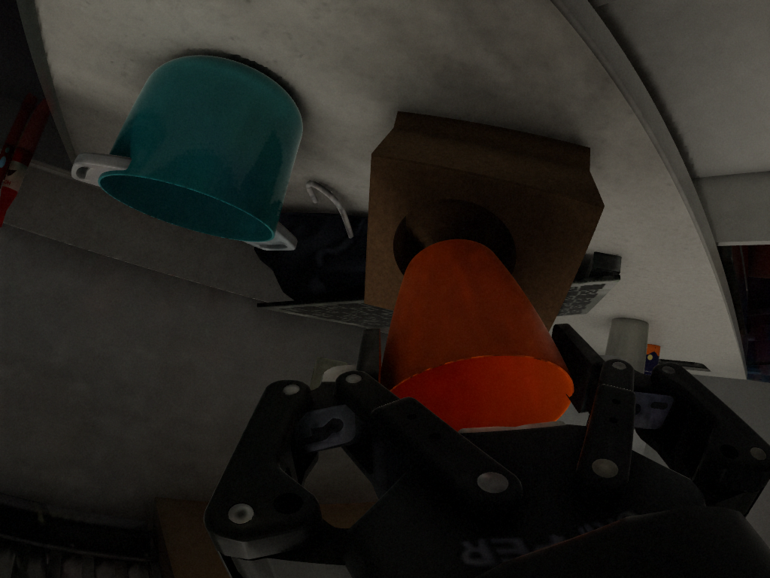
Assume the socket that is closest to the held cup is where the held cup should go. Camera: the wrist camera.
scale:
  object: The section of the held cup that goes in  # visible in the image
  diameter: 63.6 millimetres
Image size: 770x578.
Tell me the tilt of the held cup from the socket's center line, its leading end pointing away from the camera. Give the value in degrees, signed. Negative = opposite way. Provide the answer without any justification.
-1

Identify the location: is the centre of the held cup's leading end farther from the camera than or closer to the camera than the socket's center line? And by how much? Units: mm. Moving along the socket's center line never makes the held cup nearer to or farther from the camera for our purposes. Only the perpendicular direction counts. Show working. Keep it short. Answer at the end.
Leading end at (453, 277), socket at (453, 255)
Gap along the axis ≈ 7.0 mm
Pushed straight in, it lands at (454, 269)
Its miss has a component of 13.9 px farther from the camera
Scale that way ≈ 1.55 px/mm
Offset = 13.9 / 1.55 = 9.0 mm
So: Farther, 9.0 mm

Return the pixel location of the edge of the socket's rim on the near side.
(465, 200)

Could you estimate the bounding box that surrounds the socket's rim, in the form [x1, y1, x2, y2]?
[393, 199, 516, 302]

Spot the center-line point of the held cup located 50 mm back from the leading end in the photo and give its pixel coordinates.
(467, 355)

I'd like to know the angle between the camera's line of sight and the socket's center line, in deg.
35°

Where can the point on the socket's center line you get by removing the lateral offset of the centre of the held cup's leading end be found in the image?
(451, 263)
